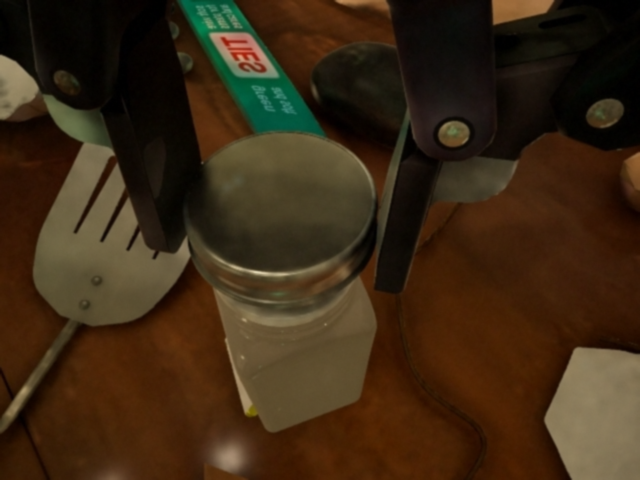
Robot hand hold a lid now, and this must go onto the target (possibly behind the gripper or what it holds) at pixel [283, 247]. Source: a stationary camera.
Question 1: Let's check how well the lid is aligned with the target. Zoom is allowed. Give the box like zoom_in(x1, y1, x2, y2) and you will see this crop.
zoom_in(170, 70, 480, 380)
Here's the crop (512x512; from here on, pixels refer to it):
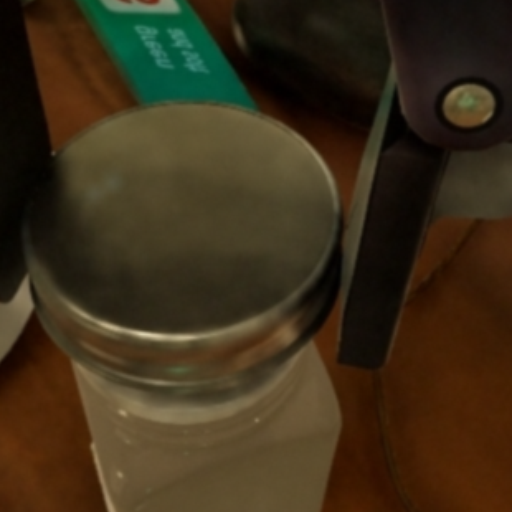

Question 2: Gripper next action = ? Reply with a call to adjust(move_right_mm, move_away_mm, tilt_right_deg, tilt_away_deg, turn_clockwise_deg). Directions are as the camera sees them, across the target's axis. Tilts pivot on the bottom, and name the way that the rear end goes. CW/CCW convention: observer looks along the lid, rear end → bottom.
adjust(-0.5, 0.5, 0, -4, 0)
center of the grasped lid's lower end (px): (187,257)
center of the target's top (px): (187,293)
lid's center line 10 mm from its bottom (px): (182,212)
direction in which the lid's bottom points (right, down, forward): [0.00, 0.59, 0.81]
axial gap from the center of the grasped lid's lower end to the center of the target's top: 10.3 mm
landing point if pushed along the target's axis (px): (191,295)
